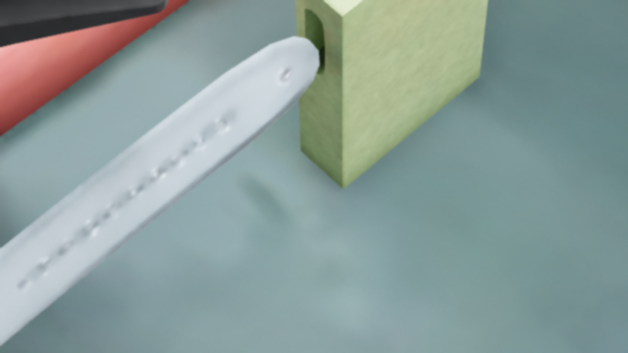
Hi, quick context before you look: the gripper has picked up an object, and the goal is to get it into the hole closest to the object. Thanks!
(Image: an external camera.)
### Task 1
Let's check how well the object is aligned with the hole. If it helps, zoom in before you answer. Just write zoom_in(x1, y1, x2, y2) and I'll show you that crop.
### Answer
zoom_in(60, 0, 410, 350)
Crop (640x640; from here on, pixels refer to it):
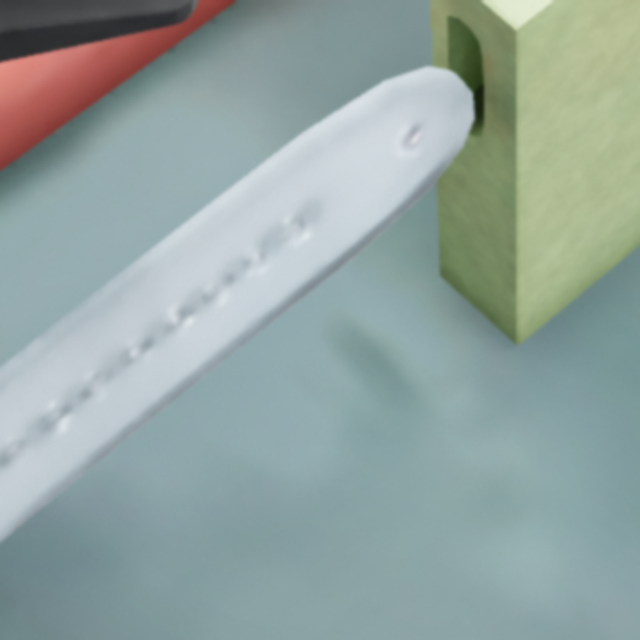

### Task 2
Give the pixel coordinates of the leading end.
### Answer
(467, 90)

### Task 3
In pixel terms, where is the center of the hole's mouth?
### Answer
(466, 79)

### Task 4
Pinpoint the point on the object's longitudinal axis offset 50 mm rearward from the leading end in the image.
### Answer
(175, 315)

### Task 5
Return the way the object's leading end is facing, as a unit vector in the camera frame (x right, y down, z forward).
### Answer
[0.73, -0.59, 0.35]

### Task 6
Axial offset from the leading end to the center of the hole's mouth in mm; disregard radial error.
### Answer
2.2 mm

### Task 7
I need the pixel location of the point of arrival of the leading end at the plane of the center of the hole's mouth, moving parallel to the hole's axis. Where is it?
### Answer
(479, 80)

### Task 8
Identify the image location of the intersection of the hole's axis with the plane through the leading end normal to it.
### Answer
(454, 88)

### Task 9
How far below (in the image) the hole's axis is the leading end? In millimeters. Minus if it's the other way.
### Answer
1.2

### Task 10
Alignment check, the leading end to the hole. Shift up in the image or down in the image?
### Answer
Up

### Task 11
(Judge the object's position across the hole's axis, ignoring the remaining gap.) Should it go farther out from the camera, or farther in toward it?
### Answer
Farther out from the camera, 3.1 mm.

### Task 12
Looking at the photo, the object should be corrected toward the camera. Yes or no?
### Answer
No

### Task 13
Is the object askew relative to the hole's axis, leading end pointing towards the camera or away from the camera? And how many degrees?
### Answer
Away, 0.6°

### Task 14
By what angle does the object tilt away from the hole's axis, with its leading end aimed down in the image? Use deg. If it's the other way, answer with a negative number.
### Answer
0.4
